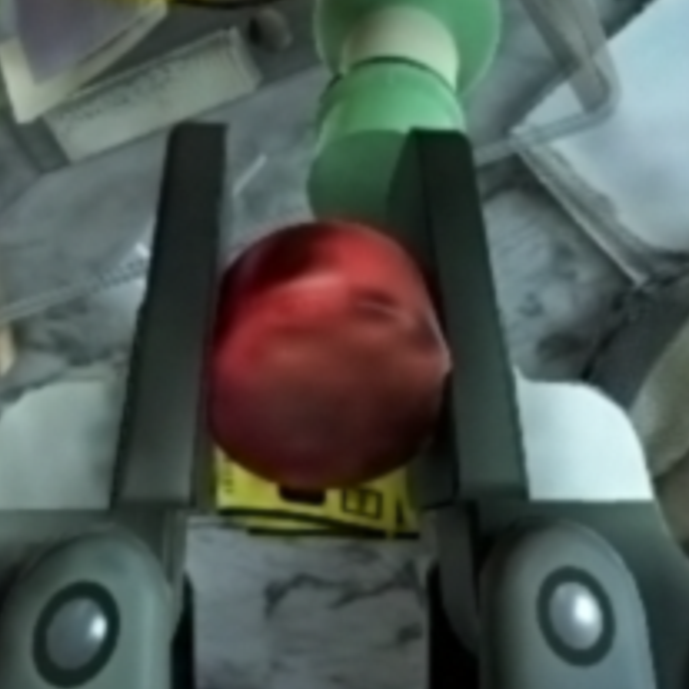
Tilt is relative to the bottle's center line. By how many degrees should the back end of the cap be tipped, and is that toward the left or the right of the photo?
10°, toward the left.
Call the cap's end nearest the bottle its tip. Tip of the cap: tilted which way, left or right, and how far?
10° to the left
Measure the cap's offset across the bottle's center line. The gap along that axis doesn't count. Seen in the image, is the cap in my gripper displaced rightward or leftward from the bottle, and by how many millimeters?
Leftward, 4.8 mm
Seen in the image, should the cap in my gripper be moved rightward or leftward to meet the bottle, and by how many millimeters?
Rightward, 4.8 mm
